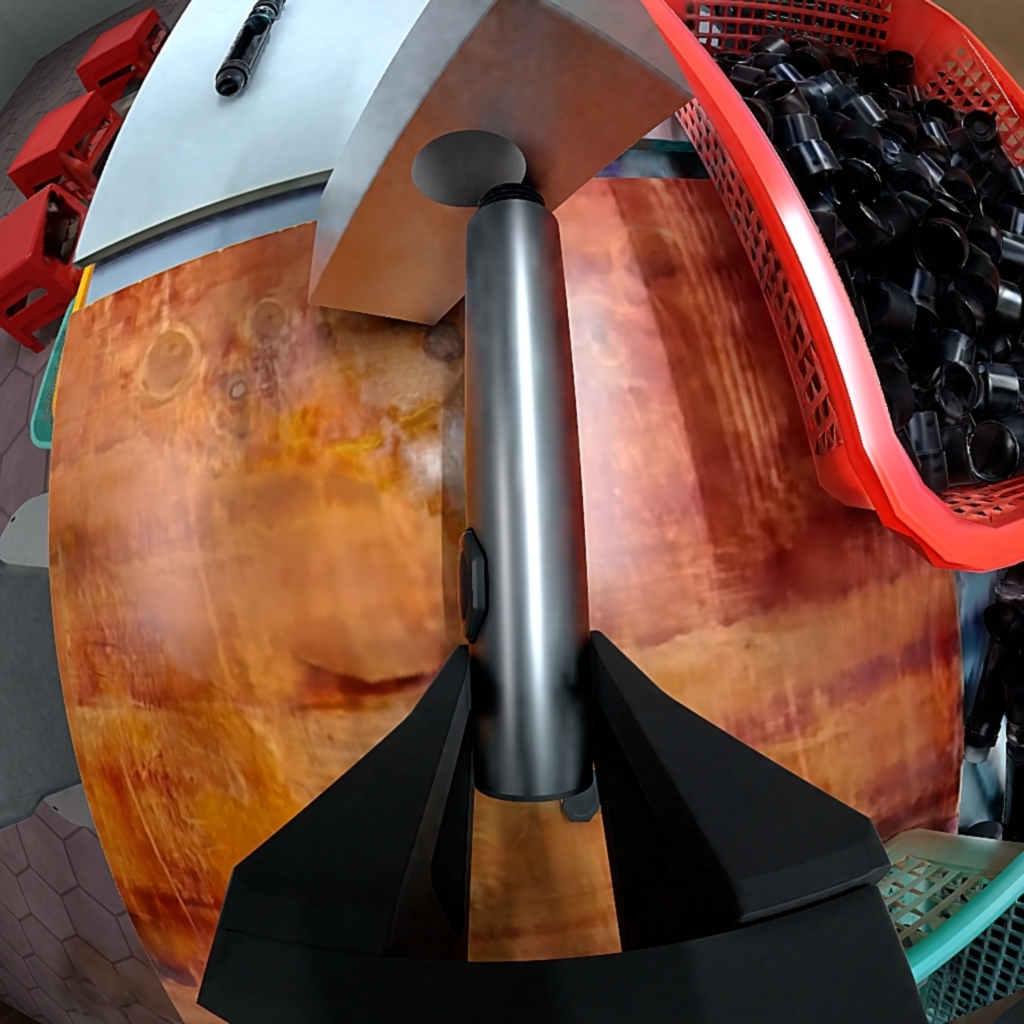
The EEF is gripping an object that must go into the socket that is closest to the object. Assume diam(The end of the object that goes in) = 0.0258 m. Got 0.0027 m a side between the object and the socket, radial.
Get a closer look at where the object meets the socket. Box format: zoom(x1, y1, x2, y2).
zoom(210, 0, 790, 580)
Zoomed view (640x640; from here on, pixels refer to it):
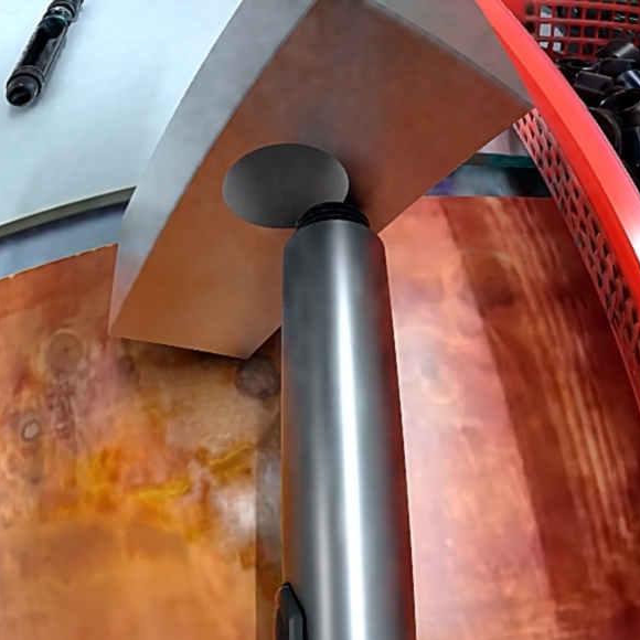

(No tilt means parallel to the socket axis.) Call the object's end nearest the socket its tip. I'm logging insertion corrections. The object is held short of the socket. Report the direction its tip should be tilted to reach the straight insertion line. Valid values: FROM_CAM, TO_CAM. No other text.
TO_CAM

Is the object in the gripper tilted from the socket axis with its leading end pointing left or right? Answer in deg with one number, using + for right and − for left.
3

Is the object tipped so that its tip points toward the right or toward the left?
Its tip points toward the right.

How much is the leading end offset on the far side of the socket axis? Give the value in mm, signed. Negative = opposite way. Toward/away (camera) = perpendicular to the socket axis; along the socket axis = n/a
12.9

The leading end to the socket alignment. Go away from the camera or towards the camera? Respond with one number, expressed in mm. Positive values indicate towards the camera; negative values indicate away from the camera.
12.9

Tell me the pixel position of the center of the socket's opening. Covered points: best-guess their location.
[285, 189]

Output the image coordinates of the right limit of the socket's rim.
[348, 184]

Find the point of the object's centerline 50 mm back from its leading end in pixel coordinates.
[339, 382]

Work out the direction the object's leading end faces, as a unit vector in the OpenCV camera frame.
[-0.03, -0.98, 0.20]

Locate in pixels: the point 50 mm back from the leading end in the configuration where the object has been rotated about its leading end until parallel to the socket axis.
[350, 387]

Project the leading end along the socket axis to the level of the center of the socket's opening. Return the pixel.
[332, 218]

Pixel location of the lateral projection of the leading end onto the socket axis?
[285, 194]

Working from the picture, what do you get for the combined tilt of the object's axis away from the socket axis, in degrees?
4°
